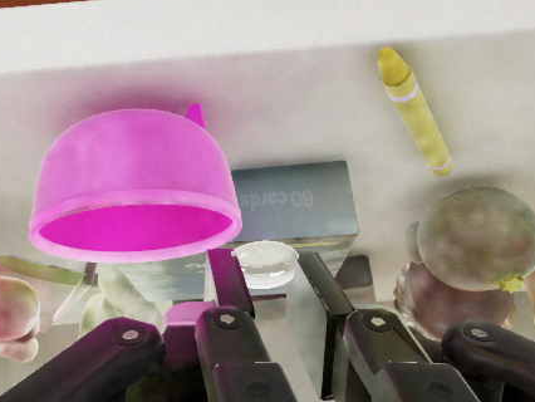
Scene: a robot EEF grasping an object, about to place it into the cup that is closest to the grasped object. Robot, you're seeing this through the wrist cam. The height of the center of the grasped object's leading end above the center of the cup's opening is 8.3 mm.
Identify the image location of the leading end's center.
[261, 254]
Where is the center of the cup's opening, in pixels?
[137, 236]
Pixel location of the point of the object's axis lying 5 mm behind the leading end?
[263, 271]
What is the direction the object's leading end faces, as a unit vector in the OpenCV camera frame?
[-0.02, -0.81, 0.59]
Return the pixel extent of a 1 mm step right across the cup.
3.6
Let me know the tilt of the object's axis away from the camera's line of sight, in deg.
63 deg
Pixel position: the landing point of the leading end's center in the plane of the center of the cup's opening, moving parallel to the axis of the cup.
[258, 224]
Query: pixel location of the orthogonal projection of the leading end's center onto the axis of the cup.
[138, 265]
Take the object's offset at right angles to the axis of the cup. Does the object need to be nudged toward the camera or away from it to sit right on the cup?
Away from it
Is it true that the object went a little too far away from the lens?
No
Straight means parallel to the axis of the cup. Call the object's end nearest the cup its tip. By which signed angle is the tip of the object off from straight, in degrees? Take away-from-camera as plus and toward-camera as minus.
+13°
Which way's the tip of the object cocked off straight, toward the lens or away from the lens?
Away
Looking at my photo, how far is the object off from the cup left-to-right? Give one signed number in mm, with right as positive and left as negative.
+33.6 mm
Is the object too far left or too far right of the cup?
right
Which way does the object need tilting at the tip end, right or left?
Left
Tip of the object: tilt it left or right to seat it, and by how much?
Left by 2°
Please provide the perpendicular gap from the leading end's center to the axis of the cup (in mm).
33.7 mm
